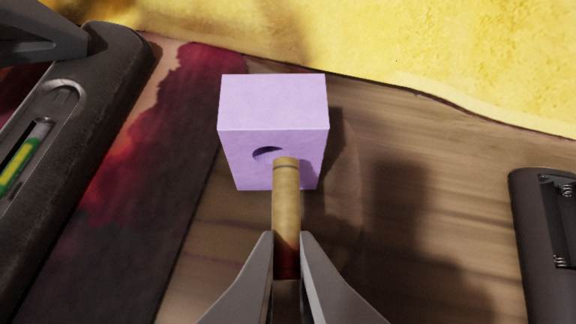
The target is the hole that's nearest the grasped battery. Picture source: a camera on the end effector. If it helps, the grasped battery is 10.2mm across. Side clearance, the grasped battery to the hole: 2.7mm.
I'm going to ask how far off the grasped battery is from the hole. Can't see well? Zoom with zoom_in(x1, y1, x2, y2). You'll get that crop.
zoom_in(170, 60, 380, 270)
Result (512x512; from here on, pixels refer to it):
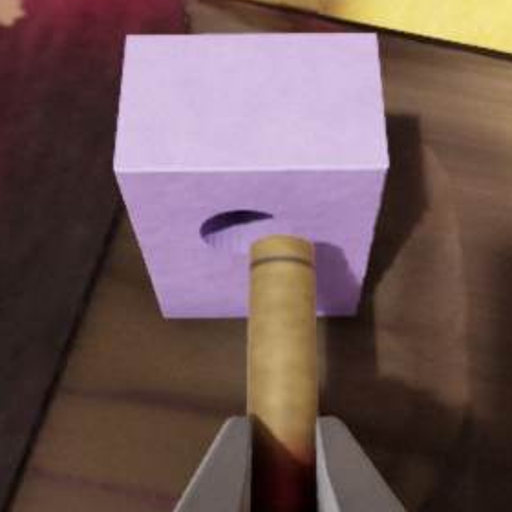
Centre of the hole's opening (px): (244, 232)
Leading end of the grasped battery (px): (281, 239)
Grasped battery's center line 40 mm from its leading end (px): (283, 504)
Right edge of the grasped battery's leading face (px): (313, 239)
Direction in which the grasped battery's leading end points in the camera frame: [-0.01, -0.91, 0.40]
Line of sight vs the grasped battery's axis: 65.5°
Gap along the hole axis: 7.6 mm
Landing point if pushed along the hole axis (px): (280, 198)
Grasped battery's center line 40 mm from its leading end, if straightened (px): (286, 501)
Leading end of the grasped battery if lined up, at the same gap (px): (244, 271)
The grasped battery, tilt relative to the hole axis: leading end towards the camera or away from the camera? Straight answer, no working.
Towards
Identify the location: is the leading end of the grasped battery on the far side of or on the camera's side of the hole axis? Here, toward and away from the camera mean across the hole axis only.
Camera's side
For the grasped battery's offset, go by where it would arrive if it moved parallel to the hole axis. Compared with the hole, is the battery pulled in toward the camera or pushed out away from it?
Pulled in
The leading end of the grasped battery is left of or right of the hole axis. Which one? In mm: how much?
Right, 6.1 mm
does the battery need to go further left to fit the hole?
yes
